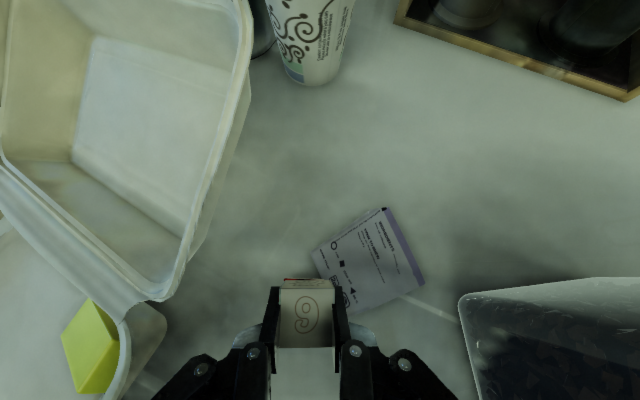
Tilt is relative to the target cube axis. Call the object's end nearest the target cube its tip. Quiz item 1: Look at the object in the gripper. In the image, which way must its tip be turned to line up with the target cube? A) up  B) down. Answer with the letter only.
B
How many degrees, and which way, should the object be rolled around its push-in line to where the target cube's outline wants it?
2° clockwise.
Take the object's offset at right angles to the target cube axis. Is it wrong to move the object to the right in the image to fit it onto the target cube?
Yes
